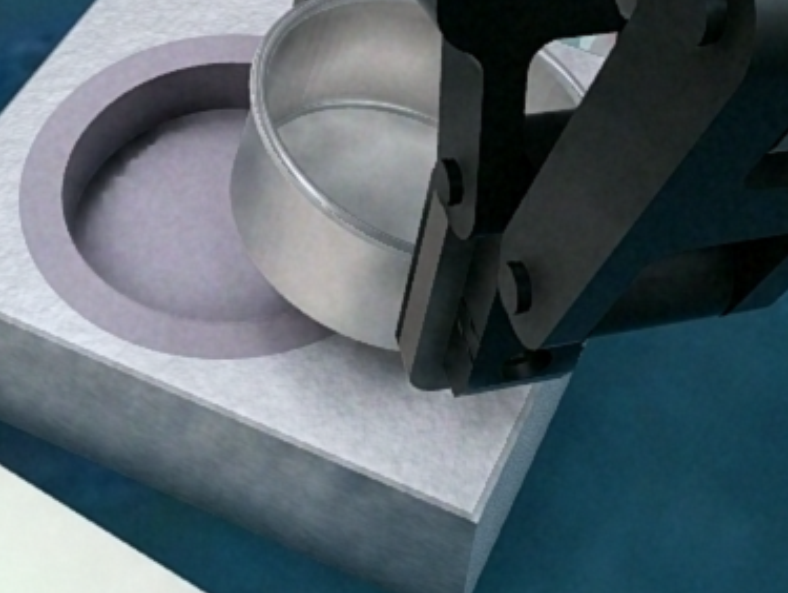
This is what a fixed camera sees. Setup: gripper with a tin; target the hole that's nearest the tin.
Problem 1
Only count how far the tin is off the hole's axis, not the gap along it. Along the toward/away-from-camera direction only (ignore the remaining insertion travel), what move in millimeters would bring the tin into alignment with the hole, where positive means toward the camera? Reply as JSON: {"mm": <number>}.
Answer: {"mm": -13.9}

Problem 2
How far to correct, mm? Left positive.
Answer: 23.1 mm

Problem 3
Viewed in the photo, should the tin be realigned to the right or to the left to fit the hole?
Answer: Left

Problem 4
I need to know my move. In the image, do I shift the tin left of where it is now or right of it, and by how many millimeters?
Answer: Left of it, 23.1 mm

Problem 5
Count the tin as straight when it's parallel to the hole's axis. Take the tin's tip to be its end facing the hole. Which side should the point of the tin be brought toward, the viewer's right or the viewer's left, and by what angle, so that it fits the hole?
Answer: The viewer's right, 15.5°

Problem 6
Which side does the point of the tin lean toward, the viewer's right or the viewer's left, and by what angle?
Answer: The viewer's left, 15.5°

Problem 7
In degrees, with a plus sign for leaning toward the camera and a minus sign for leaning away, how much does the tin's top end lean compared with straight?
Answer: -3.9°

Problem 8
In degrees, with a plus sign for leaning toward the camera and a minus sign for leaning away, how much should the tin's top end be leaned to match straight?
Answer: +3.9°
